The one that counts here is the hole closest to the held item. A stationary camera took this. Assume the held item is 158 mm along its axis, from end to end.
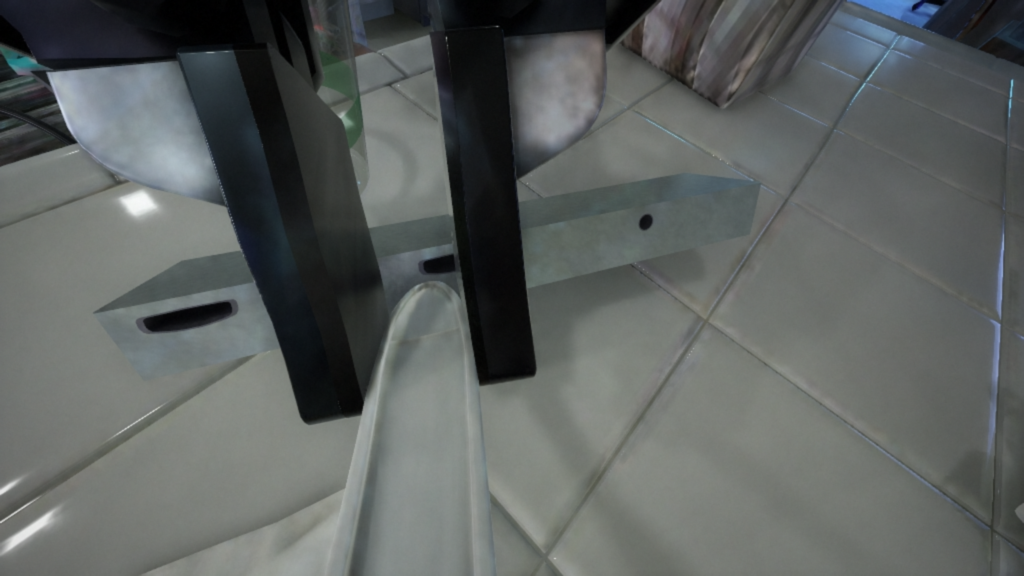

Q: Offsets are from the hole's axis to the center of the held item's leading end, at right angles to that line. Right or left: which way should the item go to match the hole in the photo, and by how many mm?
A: Right, 7.4 mm
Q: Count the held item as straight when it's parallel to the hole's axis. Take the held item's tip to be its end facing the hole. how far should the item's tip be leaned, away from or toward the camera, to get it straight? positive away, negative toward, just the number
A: -5°
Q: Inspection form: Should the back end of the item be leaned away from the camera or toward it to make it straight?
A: The back end should be leaned 5° away from the camera.
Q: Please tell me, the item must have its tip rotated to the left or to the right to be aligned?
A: To the left.
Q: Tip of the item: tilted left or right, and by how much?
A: Right by 5°
